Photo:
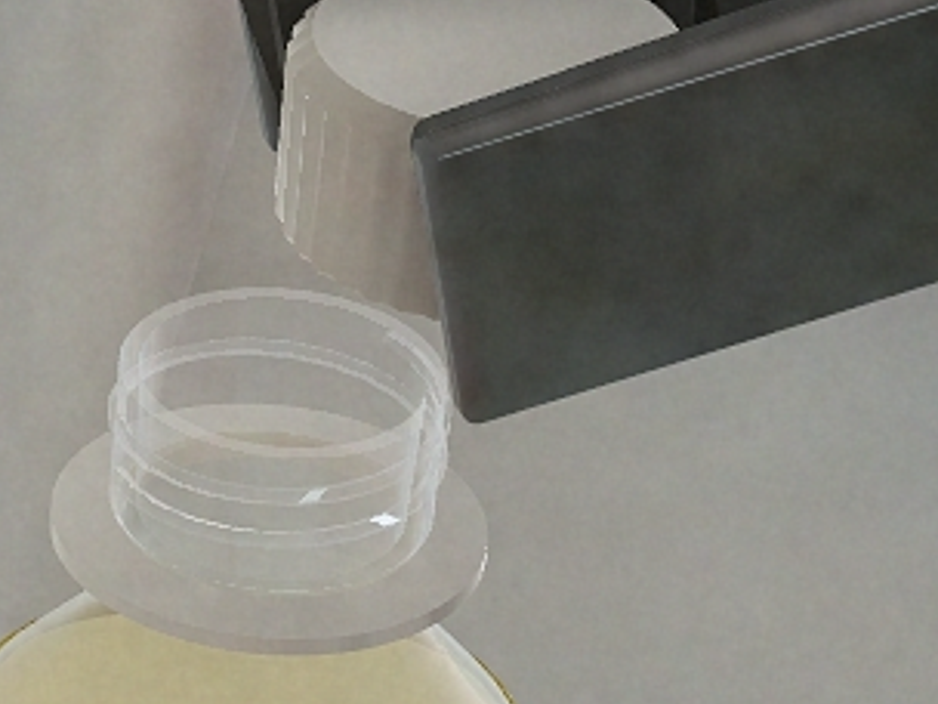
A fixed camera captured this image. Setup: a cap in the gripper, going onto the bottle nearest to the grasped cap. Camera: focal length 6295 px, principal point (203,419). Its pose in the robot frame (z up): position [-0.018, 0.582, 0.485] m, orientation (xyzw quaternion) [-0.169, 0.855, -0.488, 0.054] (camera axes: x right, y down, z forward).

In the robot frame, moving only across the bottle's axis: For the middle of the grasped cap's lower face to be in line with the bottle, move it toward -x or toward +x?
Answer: +x
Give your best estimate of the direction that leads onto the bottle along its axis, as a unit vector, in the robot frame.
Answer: [0.00, 0.00, -1.00]
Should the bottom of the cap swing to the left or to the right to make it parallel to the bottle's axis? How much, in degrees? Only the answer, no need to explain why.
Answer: 0.5° left
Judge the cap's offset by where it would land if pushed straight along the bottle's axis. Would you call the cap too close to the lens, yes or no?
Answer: Yes
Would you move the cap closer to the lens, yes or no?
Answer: No
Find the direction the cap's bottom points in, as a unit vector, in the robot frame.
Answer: [-0.01, -0.01, -1.00]
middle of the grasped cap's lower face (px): (480,224)
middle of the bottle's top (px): (283,371)
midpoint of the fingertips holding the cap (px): (351,144)
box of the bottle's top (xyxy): [118, 287, 447, 458]
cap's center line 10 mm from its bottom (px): (492,104)
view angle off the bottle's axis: 59.3°
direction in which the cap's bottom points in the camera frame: [-0.06, 0.85, 0.52]
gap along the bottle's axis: 20.3 mm
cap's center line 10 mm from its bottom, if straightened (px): (493,104)
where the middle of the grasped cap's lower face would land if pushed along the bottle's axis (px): (454,459)
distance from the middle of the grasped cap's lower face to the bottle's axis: 17.1 mm
